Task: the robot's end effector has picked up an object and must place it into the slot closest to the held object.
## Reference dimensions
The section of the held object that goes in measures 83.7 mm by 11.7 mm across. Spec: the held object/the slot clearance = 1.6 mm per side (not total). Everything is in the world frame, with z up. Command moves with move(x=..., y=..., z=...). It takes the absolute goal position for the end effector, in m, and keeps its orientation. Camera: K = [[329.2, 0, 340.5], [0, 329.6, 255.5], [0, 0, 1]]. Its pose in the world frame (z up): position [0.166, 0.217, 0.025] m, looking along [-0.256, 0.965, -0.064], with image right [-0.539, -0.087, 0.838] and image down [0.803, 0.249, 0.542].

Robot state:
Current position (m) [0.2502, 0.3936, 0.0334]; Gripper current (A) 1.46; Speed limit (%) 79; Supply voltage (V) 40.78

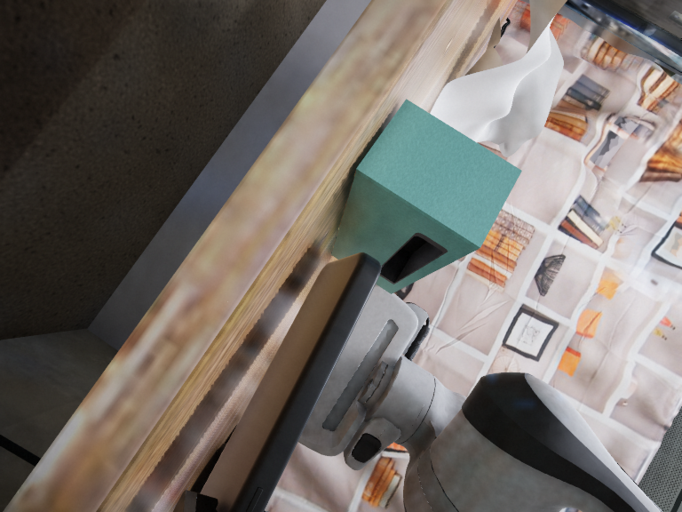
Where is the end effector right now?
[0.2502, 0.3936, 0.0334]
